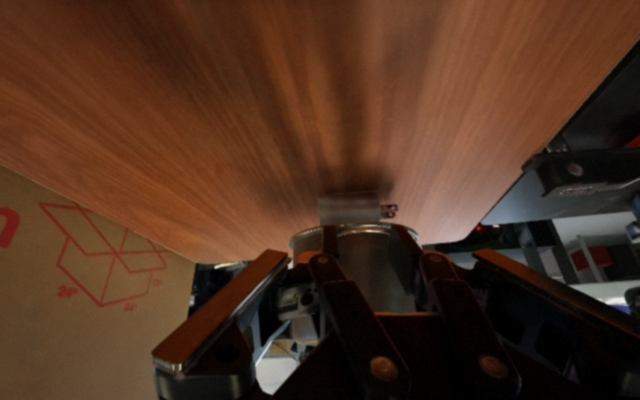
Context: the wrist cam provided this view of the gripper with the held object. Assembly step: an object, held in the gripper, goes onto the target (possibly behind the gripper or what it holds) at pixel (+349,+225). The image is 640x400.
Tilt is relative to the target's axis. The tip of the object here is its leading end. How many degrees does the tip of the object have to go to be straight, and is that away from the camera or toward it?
4°, away from the camera

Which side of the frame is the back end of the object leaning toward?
Left

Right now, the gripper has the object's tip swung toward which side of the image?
Right

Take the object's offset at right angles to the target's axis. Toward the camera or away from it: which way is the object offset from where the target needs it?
Toward

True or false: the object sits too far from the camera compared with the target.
False
